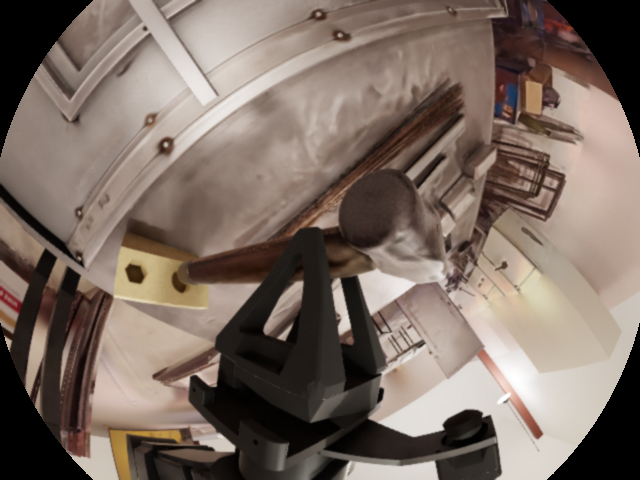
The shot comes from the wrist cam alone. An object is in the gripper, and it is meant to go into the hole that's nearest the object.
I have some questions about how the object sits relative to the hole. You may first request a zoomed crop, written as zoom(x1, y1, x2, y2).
zoom(130, 220, 230, 320)
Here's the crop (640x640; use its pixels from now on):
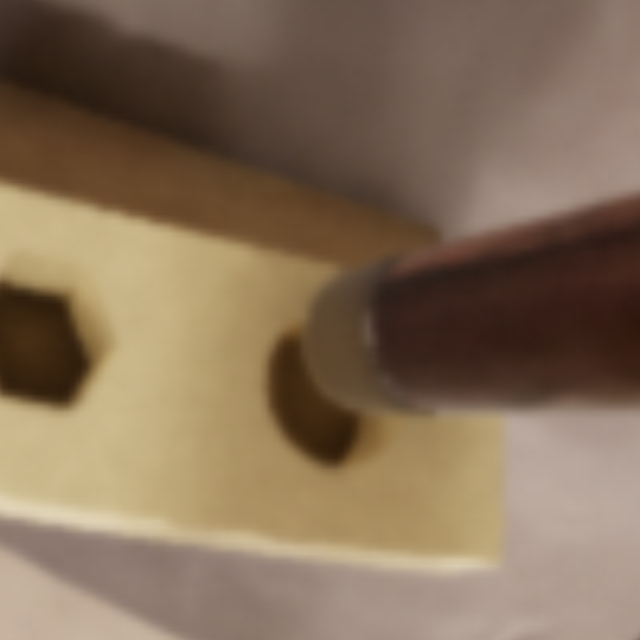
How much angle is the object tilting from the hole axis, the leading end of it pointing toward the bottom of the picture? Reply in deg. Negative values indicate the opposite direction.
-7
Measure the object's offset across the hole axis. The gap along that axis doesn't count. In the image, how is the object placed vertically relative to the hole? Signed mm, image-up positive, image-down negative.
+6 mm
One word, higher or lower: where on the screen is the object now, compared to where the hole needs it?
higher
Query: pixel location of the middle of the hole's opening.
[337, 388]
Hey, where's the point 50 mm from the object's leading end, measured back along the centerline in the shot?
[482, 325]
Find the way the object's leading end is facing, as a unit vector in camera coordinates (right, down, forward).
[-0.83, 0.16, 0.54]
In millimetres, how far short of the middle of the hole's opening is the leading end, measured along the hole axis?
Hard to tell from this far: probably 9 to 40 mm. A closer look would help.
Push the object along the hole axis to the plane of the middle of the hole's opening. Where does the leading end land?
[330, 356]
